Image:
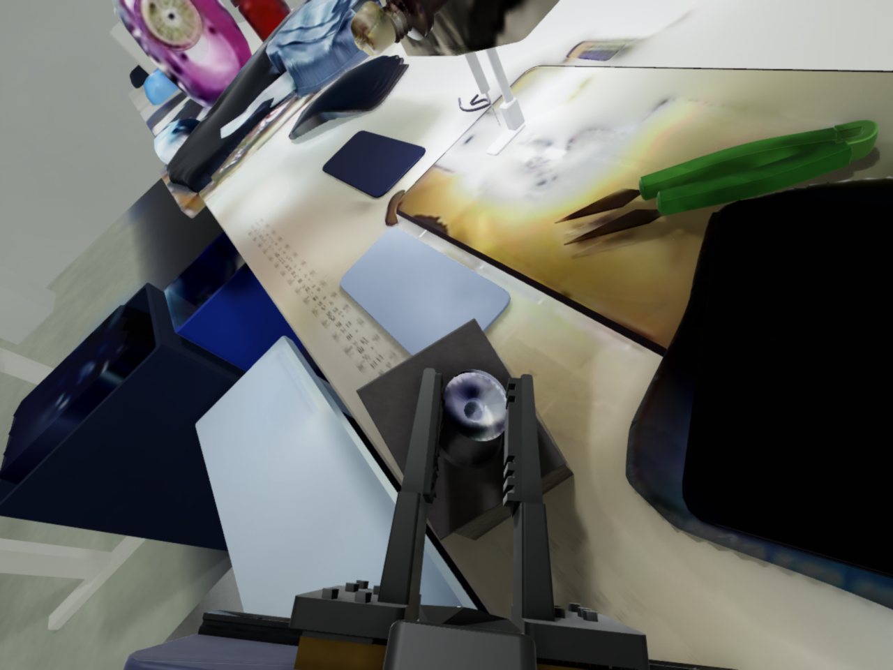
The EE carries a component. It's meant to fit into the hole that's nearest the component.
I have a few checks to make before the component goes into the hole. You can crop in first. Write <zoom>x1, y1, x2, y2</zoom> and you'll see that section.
<zoom>350, 280, 580, 510</zoom>
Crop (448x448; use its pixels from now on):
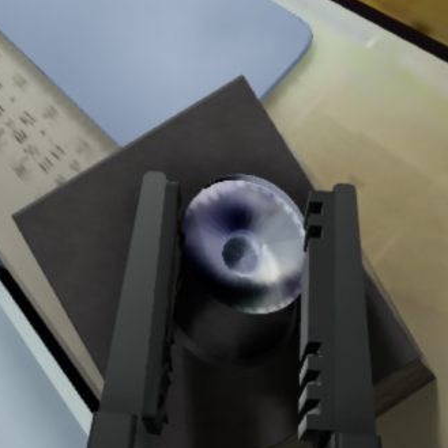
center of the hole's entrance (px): [225, 292]
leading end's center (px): [249, 237]
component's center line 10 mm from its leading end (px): [247, 253]
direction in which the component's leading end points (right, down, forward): [0.10, -0.12, 0.99]
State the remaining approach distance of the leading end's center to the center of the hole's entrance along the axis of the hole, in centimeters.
Hard to tell from nearly end-on: about 0.00 to 0.80 cm. A look from the side would settle it.
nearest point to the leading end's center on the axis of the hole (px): [224, 295]
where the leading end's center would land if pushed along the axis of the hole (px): [249, 236]
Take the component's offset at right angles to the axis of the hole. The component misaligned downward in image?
No
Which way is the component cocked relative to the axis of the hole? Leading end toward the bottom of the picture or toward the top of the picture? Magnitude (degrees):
14 degrees up
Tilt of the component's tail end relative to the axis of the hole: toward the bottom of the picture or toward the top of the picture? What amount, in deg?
14 degrees down
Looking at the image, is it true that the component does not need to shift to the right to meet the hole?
Yes
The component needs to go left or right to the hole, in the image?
Left
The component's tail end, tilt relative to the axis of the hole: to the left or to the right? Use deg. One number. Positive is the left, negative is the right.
2
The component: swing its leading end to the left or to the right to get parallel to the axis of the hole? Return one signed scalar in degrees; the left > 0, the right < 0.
2
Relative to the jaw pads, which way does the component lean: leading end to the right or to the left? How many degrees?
1 degree right
